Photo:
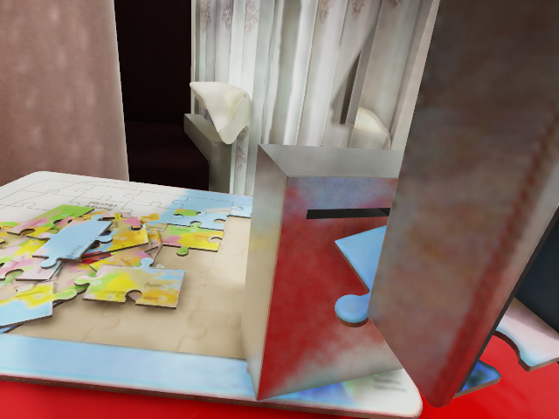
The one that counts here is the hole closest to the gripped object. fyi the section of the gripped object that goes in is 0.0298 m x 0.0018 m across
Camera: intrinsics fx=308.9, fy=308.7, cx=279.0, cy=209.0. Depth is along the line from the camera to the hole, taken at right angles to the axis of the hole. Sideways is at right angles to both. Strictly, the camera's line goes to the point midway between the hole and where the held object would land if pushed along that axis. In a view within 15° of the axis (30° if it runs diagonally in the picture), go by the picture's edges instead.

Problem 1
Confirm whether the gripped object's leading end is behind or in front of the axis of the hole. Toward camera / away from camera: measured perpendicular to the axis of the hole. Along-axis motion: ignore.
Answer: Behind
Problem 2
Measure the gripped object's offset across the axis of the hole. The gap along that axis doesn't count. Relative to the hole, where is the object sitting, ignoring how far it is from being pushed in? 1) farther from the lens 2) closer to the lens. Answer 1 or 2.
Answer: 1
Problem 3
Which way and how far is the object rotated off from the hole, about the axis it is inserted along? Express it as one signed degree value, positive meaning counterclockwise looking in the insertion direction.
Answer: +16°
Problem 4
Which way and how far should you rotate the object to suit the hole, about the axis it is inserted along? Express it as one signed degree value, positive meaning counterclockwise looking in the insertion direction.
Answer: -16°
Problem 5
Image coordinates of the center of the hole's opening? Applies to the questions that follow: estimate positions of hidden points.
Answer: [350, 213]
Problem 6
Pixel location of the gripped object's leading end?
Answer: [376, 228]
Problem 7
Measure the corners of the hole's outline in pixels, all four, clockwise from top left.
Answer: [307, 209], [391, 207], [388, 216], [305, 219]
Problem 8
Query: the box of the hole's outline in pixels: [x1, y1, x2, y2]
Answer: [305, 207, 391, 219]
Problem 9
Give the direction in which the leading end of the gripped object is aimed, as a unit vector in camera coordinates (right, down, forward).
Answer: [-0.23, -0.49, 0.84]
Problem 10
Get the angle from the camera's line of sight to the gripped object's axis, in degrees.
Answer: 46 degrees
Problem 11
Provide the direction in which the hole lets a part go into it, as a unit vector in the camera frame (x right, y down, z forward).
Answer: [-0.29, -0.44, 0.85]
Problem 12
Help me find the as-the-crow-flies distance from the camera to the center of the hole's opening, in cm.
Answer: 10.5 cm
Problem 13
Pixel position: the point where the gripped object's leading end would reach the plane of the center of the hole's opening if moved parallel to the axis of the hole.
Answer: [364, 217]
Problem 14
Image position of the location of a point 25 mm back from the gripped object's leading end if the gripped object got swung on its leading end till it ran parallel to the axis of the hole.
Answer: [432, 277]
